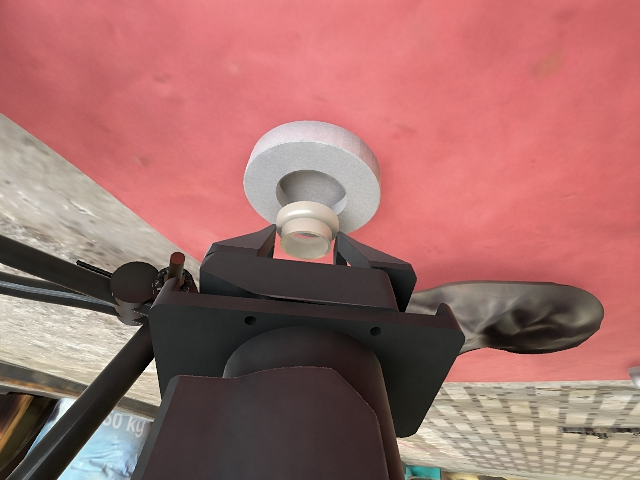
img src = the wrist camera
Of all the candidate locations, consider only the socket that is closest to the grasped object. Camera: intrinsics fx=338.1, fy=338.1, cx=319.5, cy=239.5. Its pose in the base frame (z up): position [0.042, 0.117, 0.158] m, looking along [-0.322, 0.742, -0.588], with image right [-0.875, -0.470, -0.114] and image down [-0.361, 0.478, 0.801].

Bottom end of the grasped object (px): [307, 221]
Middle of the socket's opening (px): [311, 197]
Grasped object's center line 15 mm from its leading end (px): [306, 241]
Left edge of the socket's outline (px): [275, 190]
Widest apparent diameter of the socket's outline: 72 px
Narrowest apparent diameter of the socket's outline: 49 px
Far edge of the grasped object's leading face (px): [304, 239]
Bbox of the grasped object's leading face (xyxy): [276, 201, 338, 239]
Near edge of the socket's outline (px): [315, 170]
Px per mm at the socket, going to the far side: 1.1
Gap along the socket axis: 8.7 mm
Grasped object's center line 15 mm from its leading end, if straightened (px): [304, 241]
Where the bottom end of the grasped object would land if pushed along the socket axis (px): [309, 211]
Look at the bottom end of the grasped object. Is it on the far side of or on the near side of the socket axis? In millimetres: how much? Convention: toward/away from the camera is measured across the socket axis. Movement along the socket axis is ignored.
Far side, 13.1 mm
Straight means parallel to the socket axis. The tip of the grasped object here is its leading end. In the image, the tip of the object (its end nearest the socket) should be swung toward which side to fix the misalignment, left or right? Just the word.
right
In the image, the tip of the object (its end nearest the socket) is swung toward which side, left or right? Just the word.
left
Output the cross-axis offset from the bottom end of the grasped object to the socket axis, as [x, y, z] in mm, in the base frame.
[5.0, -12.1, 0.0]
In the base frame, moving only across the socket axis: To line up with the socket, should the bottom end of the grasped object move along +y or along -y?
-y
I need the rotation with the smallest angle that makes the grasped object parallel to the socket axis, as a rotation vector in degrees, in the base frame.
[-1, 4, 0]
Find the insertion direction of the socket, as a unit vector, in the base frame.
[0.00, 0.00, -1.00]
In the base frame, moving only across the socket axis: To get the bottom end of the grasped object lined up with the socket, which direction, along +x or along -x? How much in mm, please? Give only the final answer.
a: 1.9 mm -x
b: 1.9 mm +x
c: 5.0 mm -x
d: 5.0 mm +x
d
